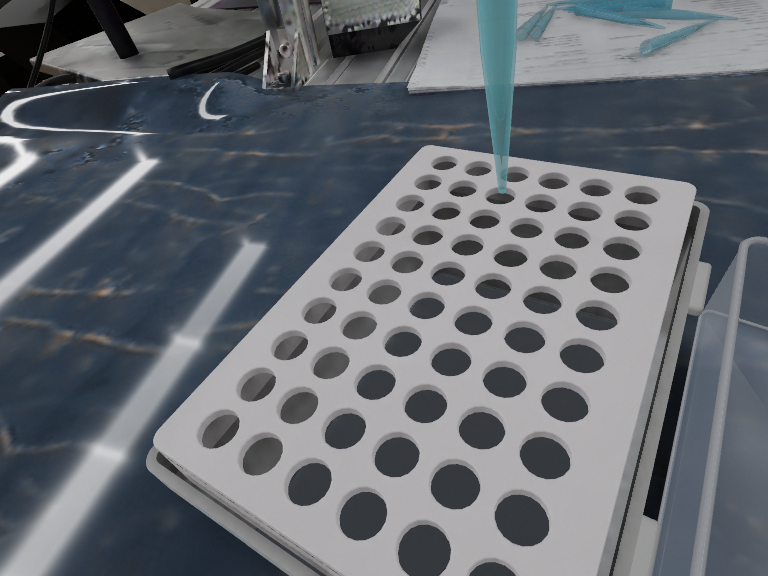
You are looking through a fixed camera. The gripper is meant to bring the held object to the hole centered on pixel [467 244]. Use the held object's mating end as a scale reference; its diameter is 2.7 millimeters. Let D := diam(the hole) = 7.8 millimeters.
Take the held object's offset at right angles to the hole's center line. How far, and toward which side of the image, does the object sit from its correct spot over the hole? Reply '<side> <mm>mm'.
right 8mm
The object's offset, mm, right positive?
8 mm
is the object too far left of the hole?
no
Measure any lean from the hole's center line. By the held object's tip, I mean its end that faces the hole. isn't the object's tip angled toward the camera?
no
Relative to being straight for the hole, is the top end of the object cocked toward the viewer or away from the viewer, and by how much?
Toward the viewer, 3.9°
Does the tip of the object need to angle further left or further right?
Further left
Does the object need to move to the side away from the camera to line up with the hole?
No
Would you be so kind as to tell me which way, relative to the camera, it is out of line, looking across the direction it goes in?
Away from the camera
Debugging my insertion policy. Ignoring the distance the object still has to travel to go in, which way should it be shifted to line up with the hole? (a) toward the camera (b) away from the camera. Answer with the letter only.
a
